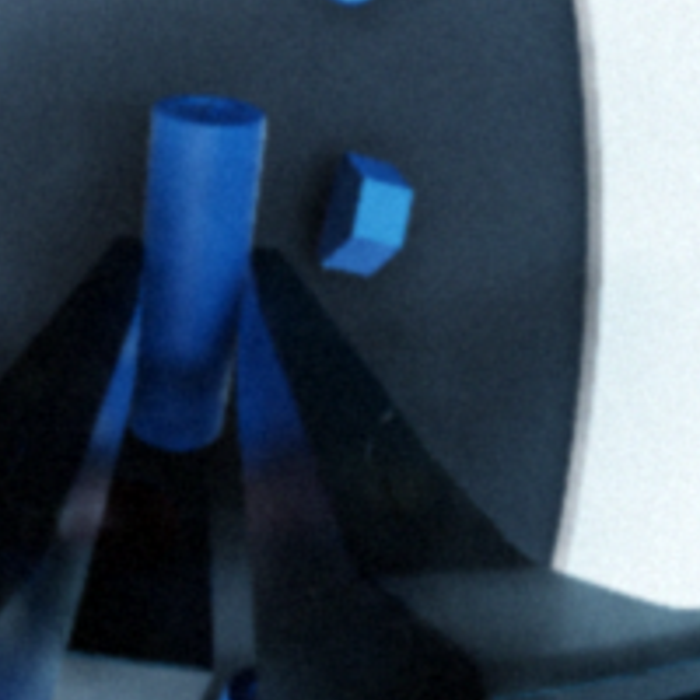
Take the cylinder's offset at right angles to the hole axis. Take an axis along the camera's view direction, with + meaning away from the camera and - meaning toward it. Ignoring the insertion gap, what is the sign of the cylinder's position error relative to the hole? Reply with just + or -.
+
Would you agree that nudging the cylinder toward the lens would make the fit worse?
No
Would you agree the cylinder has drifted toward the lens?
No
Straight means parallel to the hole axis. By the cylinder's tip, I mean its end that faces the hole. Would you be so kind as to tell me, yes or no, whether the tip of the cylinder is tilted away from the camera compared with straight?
Yes
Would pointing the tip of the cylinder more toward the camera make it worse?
No
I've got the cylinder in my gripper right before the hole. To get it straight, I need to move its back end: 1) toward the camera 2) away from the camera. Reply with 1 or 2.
2
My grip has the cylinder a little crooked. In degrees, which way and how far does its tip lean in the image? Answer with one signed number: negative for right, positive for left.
-4°
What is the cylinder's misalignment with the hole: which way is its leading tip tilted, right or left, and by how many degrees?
Right, 4 degrees
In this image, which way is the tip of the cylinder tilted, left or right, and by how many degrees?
Right, 4 degrees
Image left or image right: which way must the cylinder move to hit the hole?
Image left
